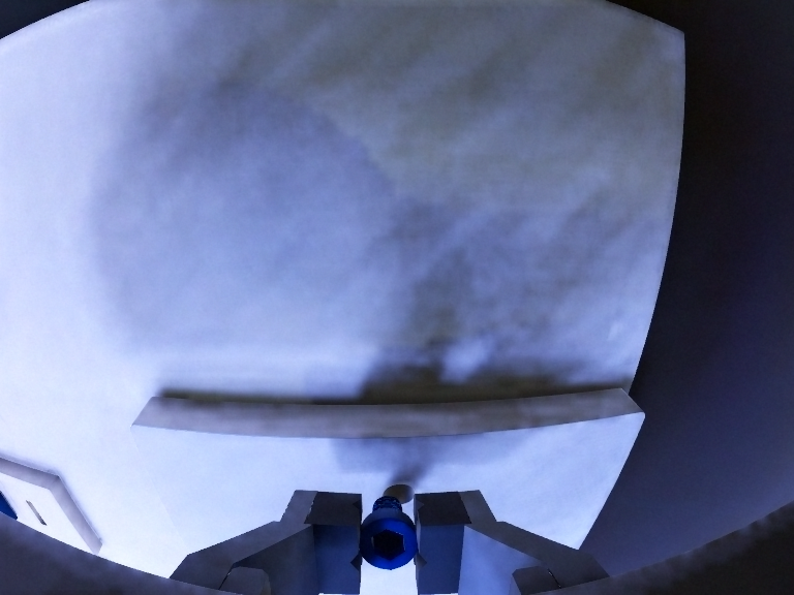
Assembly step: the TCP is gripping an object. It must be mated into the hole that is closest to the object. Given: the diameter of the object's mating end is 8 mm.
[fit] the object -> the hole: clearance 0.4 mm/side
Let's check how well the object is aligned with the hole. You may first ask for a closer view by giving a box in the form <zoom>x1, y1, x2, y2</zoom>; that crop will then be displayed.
<zoom>300, 405, 490, 595</zoom>
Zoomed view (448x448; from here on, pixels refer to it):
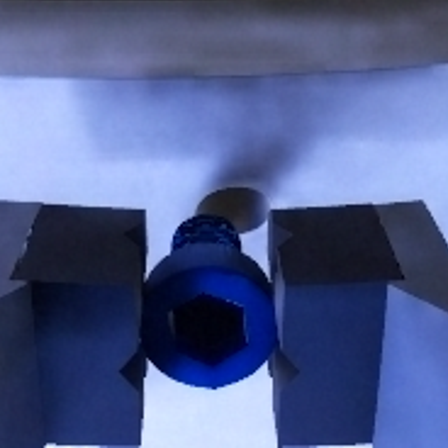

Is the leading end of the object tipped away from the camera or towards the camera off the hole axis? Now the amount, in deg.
35° away

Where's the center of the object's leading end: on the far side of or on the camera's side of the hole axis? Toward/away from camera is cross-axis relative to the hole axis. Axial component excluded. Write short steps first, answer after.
Leading end at [206, 244], hole at [234, 212]
Gap along the axis ≈ 3.5 mm
Pushed straight in, it lands at [204, 222]
Its miss has a component of 6.9 px away from the camera
Scale that way ≈ 5.18 px/mm
Offset = 6.9 / 5.18 = 1.3 mm
So: Far side

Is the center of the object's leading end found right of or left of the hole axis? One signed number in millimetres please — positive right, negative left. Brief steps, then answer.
Leading end at [206, 244], hole at [234, 212]
Gap along the axis ≈ 3.5 mm
Pushed straight in, it lands at [204, 222]
Its miss has a component of 30.9 px left
Scale that way ≈ 8.42 px/mm
Offset = 30.9 / 8.42 = 3.7 mm
So: -3.7
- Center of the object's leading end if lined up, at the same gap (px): [236, 234]
